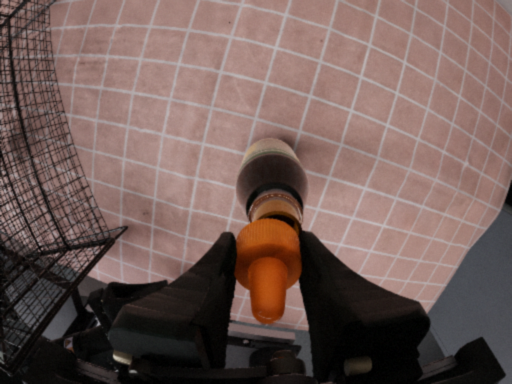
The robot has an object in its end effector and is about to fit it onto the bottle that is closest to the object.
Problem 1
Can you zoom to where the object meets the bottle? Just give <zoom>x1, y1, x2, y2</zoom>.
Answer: <zoom>190, 150, 370, 330</zoom>
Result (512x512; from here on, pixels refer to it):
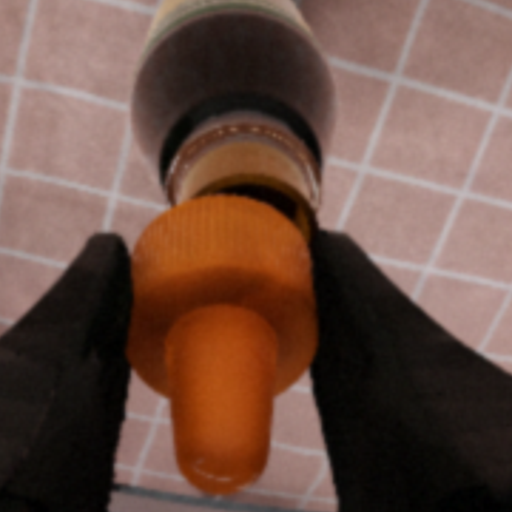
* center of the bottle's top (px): (247, 239)
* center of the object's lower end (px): (220, 272)
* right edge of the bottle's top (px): (320, 234)
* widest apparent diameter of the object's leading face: 181 px
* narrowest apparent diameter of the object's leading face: 147 px
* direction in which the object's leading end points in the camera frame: [0.02, -0.38, 0.92]
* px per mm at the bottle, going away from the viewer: 5.0
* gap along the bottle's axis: 3 mm
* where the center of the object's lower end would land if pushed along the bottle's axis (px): (220, 262)

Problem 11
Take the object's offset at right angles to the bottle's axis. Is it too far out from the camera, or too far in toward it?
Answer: Too far out from the camera, 4 mm.

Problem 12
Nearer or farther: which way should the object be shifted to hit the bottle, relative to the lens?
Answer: Nearer

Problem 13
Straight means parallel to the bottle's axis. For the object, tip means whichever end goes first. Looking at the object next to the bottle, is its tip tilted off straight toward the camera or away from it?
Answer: Its tip is tilted off toward the camera.
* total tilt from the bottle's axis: 3°
